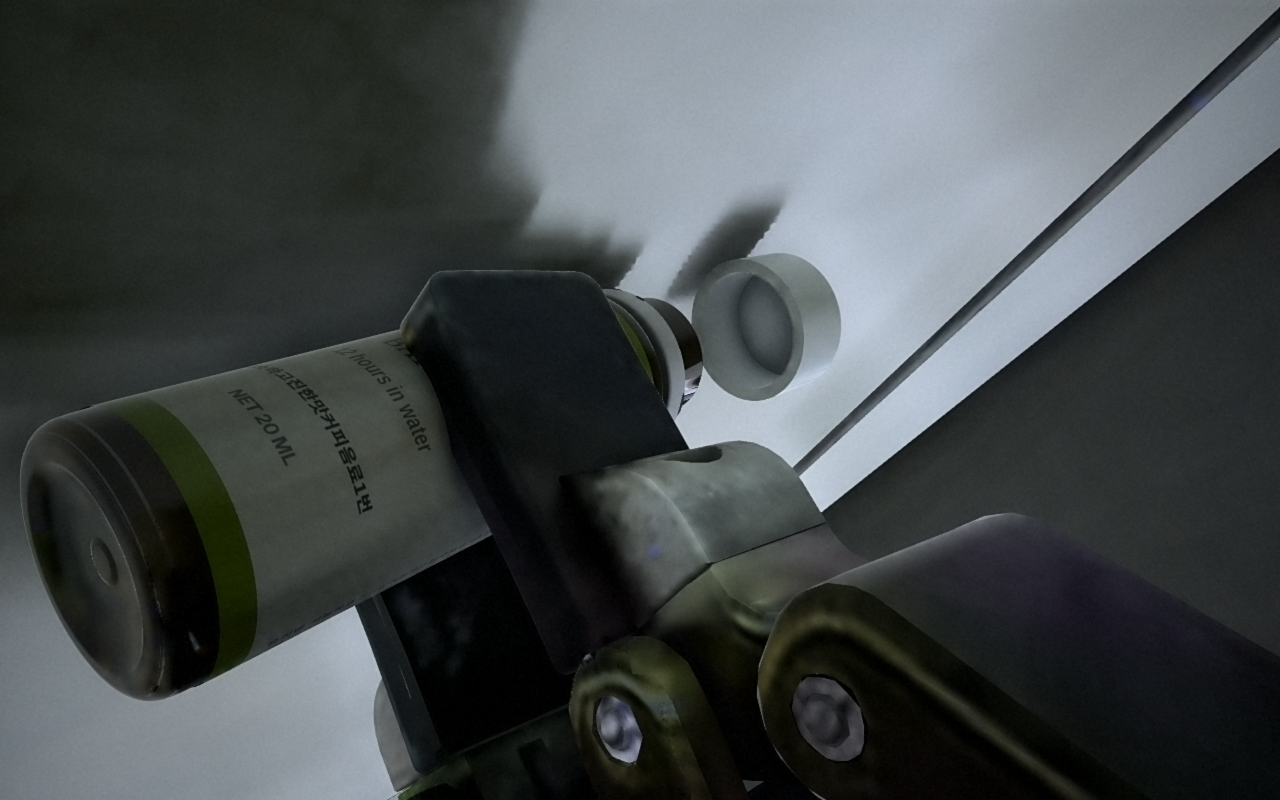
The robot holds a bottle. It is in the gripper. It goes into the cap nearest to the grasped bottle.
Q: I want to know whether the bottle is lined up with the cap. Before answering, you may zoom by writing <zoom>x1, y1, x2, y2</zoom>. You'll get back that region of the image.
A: <zoom>260, 0, 980, 720</zoom>
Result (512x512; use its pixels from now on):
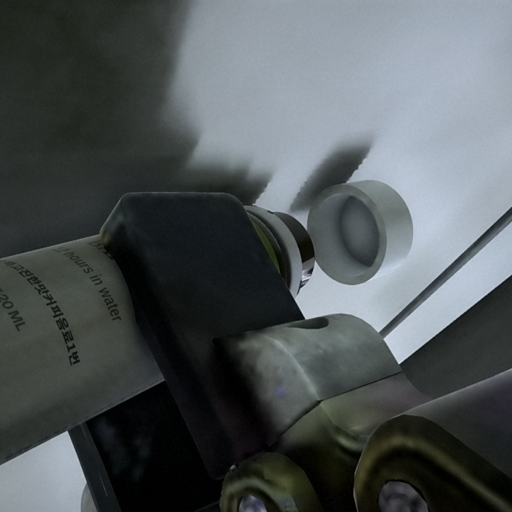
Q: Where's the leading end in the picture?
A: (280, 252)
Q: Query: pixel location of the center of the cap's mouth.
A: (344, 235)
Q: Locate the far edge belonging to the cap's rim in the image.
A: (314, 243)
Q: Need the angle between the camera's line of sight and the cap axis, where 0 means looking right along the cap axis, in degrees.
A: 41°
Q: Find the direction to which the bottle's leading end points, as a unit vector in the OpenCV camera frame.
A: [0.59, -0.26, 0.77]
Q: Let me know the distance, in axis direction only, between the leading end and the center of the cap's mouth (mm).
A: 16 mm
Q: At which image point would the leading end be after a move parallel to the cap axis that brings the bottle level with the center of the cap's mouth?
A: (333, 238)
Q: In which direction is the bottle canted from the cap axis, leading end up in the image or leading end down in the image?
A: up
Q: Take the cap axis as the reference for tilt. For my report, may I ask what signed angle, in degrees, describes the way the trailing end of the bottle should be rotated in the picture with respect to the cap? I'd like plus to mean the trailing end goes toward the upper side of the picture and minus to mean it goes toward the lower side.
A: +3°
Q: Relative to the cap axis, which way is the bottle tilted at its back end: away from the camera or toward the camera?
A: toward
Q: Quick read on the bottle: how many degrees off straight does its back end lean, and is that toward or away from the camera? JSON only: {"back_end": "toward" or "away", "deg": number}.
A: {"back_end": "toward", "deg": 8}
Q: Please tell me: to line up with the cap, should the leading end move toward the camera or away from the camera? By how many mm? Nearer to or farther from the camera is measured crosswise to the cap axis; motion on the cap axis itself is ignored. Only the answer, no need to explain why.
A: toward, 3 mm
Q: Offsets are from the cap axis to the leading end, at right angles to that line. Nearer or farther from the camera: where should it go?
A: nearer
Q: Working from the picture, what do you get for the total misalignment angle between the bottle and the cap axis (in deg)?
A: 9°
